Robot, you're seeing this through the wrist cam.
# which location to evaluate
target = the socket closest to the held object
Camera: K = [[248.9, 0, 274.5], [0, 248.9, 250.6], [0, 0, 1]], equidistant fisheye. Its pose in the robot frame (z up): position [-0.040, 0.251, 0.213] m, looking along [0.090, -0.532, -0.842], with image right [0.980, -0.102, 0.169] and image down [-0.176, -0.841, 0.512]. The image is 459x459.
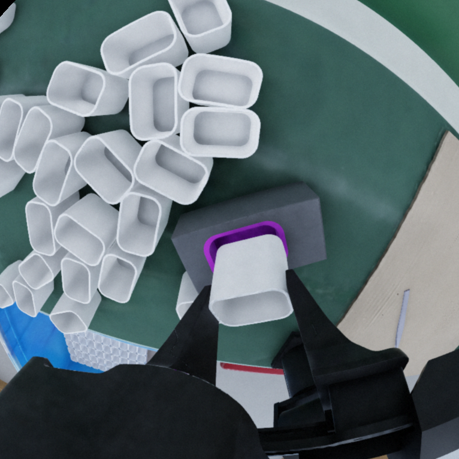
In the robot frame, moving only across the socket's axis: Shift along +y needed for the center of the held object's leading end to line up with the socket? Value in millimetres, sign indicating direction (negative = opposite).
-0.5
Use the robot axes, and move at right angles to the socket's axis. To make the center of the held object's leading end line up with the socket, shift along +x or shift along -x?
-x
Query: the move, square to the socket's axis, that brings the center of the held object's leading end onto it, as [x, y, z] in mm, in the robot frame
[-2.9, -0.5, 0.0]
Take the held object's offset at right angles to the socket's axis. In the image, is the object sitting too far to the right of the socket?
Yes
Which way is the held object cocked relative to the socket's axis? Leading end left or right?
Right
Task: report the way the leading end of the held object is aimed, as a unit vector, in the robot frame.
[0.12, 0.17, -0.98]
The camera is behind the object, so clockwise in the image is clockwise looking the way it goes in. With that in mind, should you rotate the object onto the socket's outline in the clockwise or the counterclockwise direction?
Rotate it in the clockwise direction.
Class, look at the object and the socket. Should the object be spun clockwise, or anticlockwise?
clockwise
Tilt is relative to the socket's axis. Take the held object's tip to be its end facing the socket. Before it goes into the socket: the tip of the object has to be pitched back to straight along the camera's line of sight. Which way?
Away from the lens
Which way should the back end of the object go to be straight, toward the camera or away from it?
Toward the camera, by 10.1°.
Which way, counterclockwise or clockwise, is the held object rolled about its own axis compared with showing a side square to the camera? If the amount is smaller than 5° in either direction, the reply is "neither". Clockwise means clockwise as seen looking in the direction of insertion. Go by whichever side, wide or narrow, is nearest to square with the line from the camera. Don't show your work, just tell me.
Counterclockwise
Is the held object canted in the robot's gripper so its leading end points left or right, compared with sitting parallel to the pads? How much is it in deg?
0.2° left
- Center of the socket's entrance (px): [246, 252]
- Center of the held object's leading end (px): [251, 254]
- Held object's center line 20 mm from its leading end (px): [251, 278]
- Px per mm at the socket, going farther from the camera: 1.3
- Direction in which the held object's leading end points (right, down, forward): [-0.06, -0.67, 0.74]
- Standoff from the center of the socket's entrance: 5.2 mm
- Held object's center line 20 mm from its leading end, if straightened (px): [254, 273]
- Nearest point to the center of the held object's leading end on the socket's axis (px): [247, 256]
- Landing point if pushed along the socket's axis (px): [250, 250]
